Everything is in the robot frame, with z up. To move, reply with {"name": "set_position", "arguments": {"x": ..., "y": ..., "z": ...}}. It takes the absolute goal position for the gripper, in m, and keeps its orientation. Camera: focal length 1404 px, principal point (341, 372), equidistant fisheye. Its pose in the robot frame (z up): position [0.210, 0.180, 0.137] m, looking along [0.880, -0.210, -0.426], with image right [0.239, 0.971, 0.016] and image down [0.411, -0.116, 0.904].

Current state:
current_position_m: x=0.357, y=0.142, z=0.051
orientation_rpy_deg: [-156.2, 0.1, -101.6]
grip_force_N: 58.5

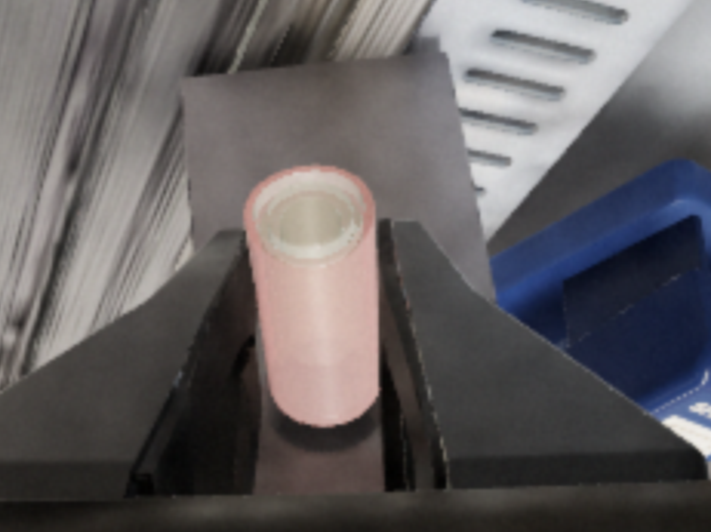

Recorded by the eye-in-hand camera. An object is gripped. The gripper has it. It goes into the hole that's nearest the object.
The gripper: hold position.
{"name": "set_position", "arguments": {"x": 0.357, "y": 0.142, "z": 0.051}}

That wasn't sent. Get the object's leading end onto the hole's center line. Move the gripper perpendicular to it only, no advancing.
{"name": "set_position", "arguments": {"x": 0.357, "y": 0.142, "z": 0.051}}
